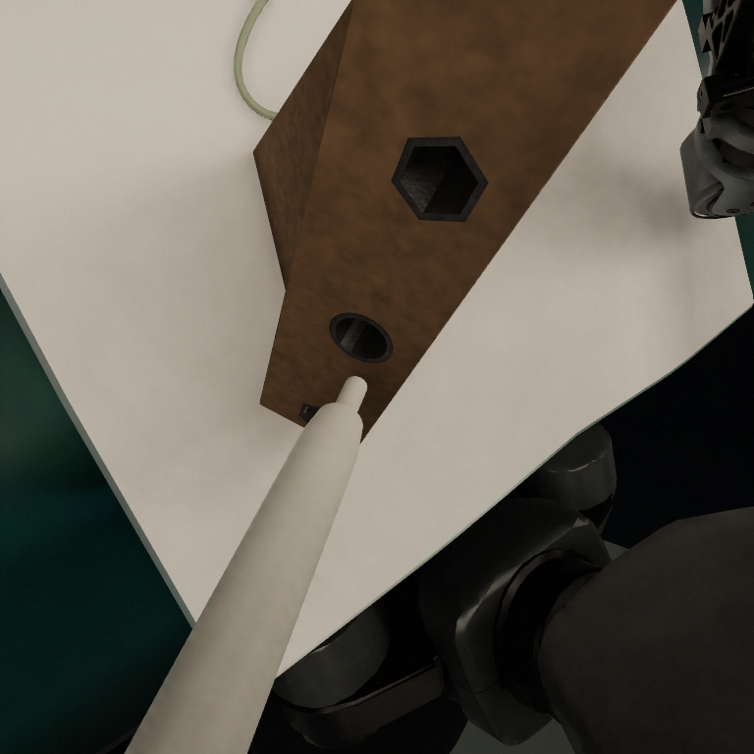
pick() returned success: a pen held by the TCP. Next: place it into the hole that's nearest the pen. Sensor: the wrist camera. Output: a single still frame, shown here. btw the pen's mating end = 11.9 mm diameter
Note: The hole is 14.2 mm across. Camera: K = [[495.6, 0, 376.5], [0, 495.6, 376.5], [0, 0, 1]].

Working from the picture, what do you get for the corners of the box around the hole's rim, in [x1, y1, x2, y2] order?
[335, 317, 387, 358]
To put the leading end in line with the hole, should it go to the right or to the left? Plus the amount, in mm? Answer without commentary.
4.5 mm left
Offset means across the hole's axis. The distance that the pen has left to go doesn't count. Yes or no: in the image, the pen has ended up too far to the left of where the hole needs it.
No
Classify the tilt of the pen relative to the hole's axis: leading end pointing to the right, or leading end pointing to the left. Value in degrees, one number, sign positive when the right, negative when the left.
-1
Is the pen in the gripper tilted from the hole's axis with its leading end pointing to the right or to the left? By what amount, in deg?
1° left
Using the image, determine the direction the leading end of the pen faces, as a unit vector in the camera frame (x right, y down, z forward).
[0.22, -0.53, 0.82]
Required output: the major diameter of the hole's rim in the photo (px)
56
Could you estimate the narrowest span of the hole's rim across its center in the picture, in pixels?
35
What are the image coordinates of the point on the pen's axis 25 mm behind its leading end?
(322, 457)
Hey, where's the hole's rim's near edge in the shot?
(369, 323)
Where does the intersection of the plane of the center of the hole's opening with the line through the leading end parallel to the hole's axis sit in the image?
(381, 337)
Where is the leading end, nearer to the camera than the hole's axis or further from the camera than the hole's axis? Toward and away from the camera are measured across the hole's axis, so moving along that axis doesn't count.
Nearer
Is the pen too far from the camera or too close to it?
Too close to the camera, by 4.5 mm.
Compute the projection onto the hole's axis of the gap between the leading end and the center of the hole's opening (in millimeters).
16.0
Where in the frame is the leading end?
(356, 385)
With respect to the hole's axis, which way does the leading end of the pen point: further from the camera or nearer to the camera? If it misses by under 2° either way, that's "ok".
Further
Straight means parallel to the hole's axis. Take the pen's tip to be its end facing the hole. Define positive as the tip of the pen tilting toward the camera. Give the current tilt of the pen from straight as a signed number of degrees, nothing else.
-21
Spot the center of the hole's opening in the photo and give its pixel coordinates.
(360, 339)
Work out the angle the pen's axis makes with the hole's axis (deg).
21
